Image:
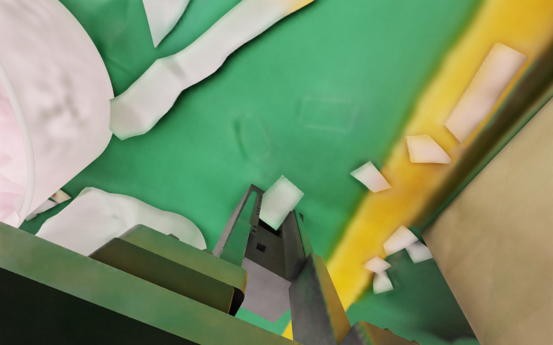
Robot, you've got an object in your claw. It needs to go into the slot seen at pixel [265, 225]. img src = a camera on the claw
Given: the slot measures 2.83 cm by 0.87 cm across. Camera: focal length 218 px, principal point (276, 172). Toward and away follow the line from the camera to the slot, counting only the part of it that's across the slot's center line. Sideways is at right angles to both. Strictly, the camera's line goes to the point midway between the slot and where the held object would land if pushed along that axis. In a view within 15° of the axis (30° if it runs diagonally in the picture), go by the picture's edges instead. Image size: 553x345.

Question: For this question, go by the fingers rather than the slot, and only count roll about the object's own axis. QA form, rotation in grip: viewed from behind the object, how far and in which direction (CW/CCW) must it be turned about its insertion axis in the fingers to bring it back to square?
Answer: 8° CCW
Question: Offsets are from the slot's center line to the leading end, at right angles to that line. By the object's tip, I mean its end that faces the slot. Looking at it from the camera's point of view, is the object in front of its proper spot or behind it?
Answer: front
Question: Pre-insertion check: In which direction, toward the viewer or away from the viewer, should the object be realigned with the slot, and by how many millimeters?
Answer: Away from the viewer, 10.4 mm
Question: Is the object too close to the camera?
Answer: Yes.
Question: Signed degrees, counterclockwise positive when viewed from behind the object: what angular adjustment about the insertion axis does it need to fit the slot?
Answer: +8
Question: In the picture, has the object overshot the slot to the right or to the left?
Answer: It has overshot to the left.
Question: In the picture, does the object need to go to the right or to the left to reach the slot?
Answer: It needs to go to the right.
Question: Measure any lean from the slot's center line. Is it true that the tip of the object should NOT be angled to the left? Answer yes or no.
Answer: yes
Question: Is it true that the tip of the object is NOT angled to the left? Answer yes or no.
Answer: no
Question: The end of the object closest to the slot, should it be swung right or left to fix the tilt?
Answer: It should be swung right.
